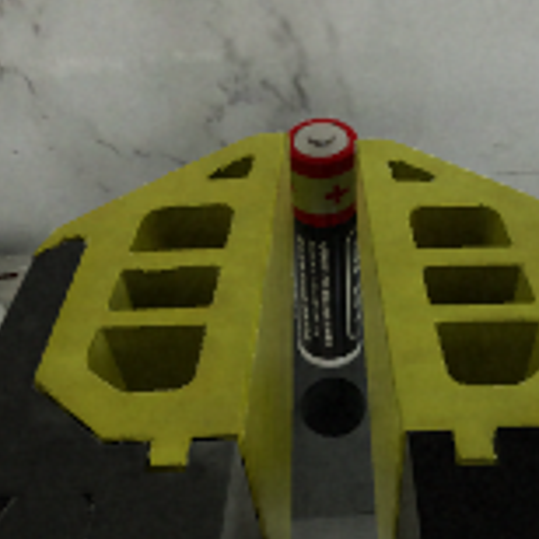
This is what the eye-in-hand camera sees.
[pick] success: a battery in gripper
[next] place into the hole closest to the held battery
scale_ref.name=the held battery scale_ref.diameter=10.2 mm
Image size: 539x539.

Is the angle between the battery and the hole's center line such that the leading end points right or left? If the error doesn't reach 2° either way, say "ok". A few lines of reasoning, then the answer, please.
Leading end at (330, 346)
30 mm back along its center line: (324, 212)
If it were straight, that would be at (322, 241)
The difference has a component of 3.7 px right
At about 7.1 px/mm, that's 3.7 / 7.1 = 0.5 mm
Its back end leans asin(0.5 / 30) = 1° that way, so its leading end points left
=> ok

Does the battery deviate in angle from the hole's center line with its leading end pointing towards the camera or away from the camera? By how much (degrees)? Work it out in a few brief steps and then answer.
Leading end at (330, 346)
30 mm back along its center line: (324, 212)
If it were straight, that would be at (322, 241)
The difference has a component of 30.2 px away from the camera
At about 5.73 px/mm, that's 30.2 / 5.73 = 5.3 mm
Its back end leans asin(5.3 / 30) = 10° that way, so its leading end points towards the camera
=> Towards, 10°

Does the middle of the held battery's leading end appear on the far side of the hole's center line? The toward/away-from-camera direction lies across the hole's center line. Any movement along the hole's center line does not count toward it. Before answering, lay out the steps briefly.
Leading end at (330, 346), hole at (332, 406)
Gap along the axis ≈ 18.8 mm
Pushed straight in, it lands at (334, 397)
Its miss has a component of 9.5 px away from the camera
Scale that way ≈ 4.97 px/mm
Offset = 9.5 / 4.97 = 1.9 mm
=> Yes

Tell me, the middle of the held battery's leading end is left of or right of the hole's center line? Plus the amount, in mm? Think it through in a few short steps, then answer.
Leading end at (330, 346), hole at (332, 406)
Gap along the axis ≈ 18.8 mm
Pushed straight in, it lands at (334, 397)
Its miss has a component of 2.2 px right
Scale that way ≈ 5.54 px/mm
Offset = 2.2 / 5.54 = 0.4 mm
=> Right, 0.4 mm
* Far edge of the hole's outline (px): (330, 377)
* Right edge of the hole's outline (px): (366, 404)
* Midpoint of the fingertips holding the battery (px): (322, 148)
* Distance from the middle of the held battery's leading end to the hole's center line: 2.0 mm
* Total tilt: 10°
